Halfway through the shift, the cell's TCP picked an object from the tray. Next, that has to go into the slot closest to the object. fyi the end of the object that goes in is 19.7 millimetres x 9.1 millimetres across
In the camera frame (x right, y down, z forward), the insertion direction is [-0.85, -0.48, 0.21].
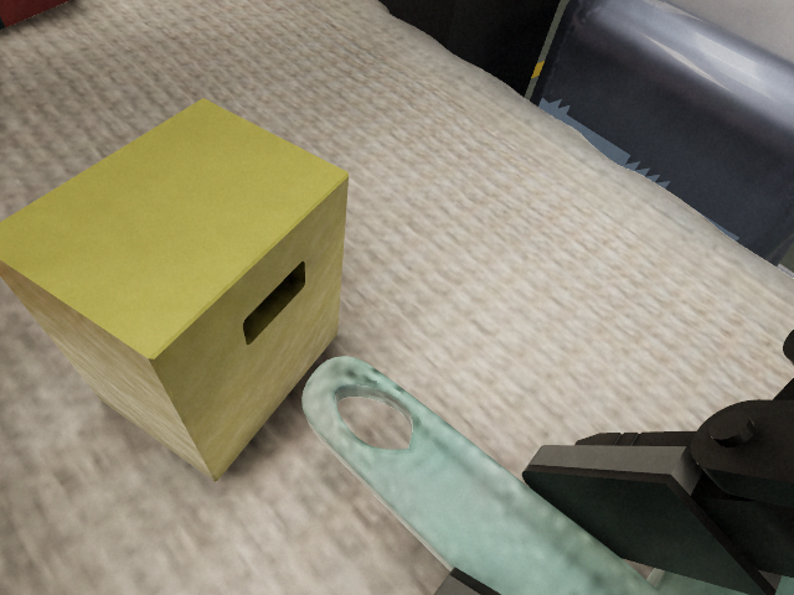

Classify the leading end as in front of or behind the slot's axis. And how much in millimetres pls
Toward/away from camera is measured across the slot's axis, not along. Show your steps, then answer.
Leading end at (317,375), slot at (276,302)
Gap along the axis ≈ 13.7 mm
Pushed straight in, it lands at (269,345)
Its miss has a component of 17.9 px away from the viewer
Scale that way ≈ 1.7 px/mm
Offset = 17.9 / 1.7 = 10.5 mm
So: behind, 10.5 mm
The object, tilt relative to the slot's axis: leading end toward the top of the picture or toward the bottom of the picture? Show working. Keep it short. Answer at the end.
Leading end at (317,375)
50 mm back along its center line: (496,532)
If it were straight, that would be at (514,497)
The difference has a component of 36.9 px toward the bottom of the picture
At about 5.09 px/mm, that's 36.9 / 5.09 = 7.2 mm
Its tail end leans asin(7.2 / 50) = 8° that way, so its leading end points toward the top of the picture
So: up
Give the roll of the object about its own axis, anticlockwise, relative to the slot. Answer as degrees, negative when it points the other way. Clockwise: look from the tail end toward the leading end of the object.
7
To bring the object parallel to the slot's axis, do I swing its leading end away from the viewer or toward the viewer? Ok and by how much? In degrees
toward, 7 degrees
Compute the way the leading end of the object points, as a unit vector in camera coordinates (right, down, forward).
[-0.75, -0.56, 0.34]
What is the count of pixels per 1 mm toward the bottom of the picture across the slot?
4.6
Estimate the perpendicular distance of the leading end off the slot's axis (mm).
13.8 mm
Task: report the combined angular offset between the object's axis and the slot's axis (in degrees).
11 degrees
